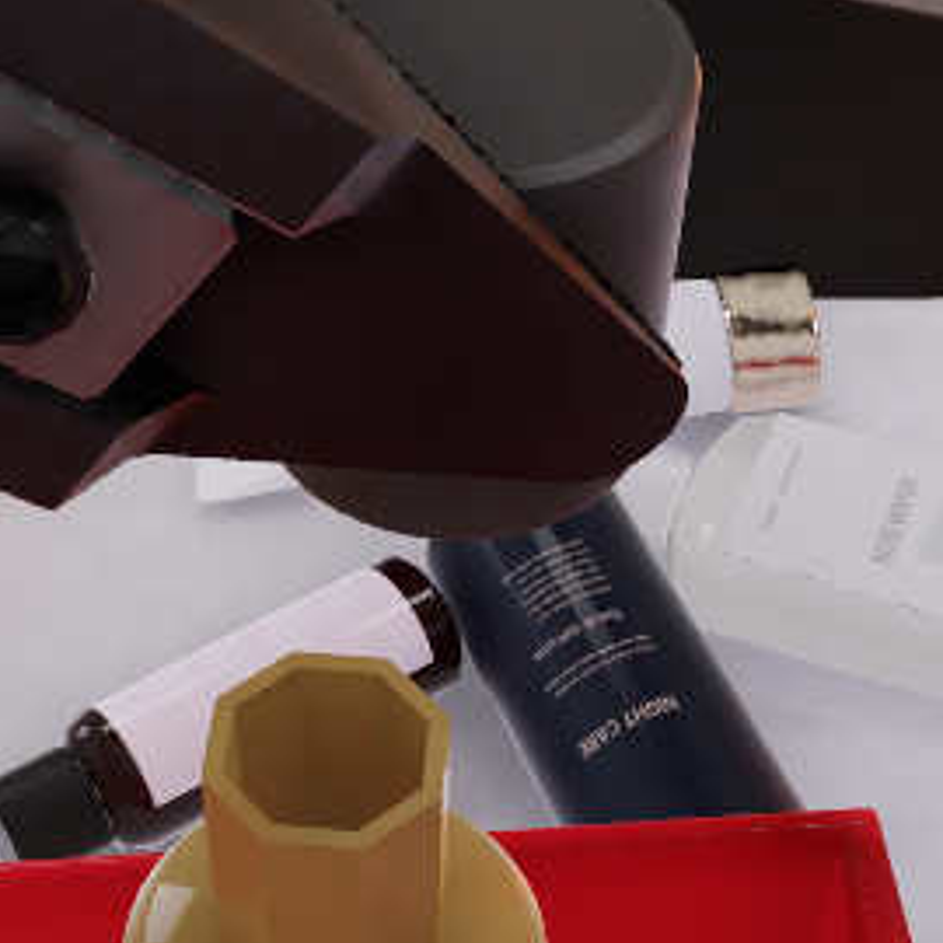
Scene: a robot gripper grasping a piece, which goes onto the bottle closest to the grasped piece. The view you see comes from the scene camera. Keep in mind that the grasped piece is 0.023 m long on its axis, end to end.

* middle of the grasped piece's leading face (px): [453, 406]
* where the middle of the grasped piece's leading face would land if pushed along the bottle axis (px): [441, 760]
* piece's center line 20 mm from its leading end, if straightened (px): [463, 105]

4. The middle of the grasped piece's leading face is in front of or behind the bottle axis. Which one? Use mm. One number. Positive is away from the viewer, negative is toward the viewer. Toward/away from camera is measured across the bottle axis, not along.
-1.2

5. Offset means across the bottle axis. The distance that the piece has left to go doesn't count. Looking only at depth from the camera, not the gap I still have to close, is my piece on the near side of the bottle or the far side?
It's on the near side.

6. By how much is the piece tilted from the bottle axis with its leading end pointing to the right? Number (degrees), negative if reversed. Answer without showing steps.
-0.7
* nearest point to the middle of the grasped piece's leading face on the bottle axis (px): [311, 392]
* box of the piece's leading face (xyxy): [255, 278, 651, 550]
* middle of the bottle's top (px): [325, 746]
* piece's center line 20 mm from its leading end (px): [468, 100]

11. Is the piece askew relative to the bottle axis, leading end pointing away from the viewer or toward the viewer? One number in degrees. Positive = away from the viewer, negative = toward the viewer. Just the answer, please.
-1.1
